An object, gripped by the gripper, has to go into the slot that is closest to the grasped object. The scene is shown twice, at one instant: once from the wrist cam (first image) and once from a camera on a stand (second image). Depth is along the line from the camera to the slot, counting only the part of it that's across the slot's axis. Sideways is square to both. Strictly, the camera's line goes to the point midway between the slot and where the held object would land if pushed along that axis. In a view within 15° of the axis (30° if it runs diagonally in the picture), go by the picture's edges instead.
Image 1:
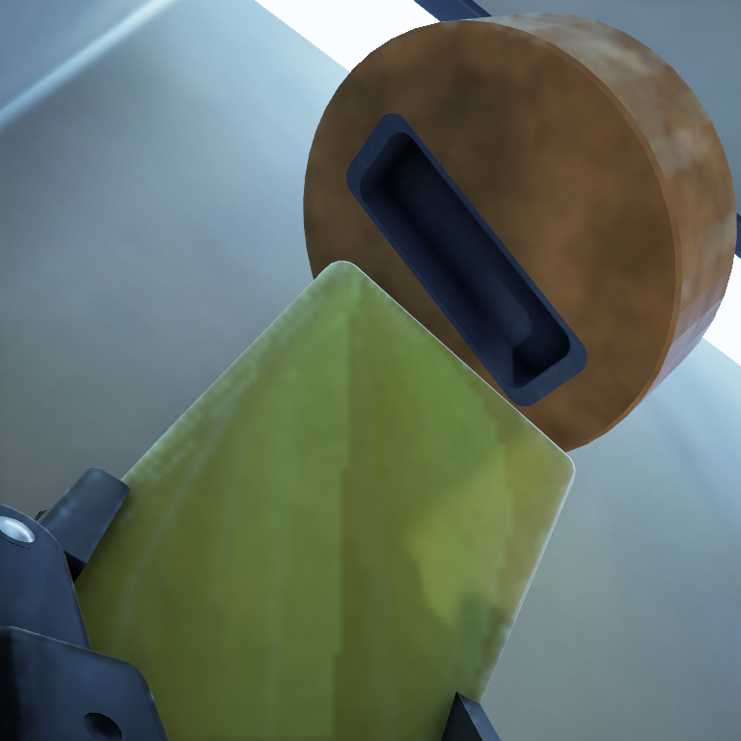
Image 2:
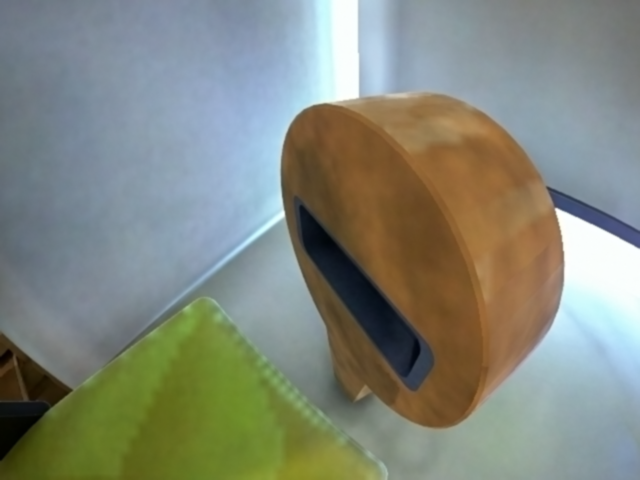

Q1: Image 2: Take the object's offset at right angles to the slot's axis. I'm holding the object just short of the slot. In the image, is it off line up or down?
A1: down
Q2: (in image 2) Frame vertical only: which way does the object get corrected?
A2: Toward the top
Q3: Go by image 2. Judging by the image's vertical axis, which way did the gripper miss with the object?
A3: Down
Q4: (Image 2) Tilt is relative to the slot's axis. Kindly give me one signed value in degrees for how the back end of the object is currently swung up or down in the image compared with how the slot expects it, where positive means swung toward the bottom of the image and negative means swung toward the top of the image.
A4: +16°
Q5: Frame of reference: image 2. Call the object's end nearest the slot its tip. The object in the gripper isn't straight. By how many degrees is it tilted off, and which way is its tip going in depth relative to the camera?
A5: 6°, tip away from the camera
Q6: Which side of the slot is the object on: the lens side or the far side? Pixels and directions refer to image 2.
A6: the lens side
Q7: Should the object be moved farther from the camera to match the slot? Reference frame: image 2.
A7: Yes
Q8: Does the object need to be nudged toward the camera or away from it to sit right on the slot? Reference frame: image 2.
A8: Away from it
